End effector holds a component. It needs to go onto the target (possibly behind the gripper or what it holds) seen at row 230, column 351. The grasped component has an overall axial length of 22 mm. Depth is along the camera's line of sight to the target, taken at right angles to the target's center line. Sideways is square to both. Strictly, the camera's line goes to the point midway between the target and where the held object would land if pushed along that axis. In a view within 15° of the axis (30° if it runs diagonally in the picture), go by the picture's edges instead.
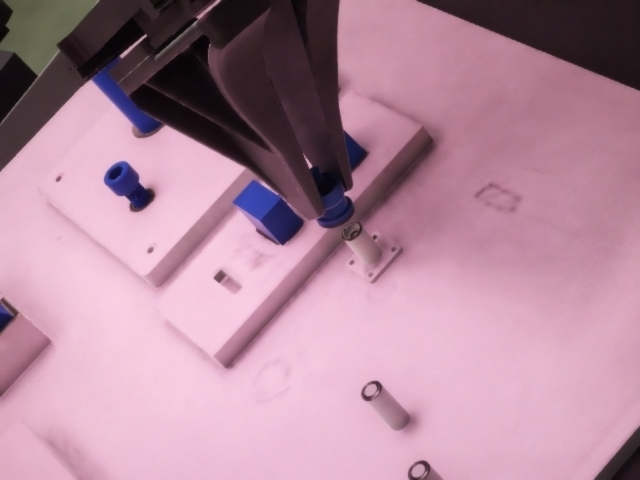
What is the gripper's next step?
Swing the component's tail end 11 degrees to the left, pivoting on its leading end. Then guide it straight on.
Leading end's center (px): [336, 215]
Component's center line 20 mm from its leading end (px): [315, 173]
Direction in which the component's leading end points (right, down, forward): [0.36, 0.71, 0.61]
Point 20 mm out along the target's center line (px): [321, 197]
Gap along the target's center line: 10 mm
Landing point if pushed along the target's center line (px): [350, 231]
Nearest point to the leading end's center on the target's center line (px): [337, 214]
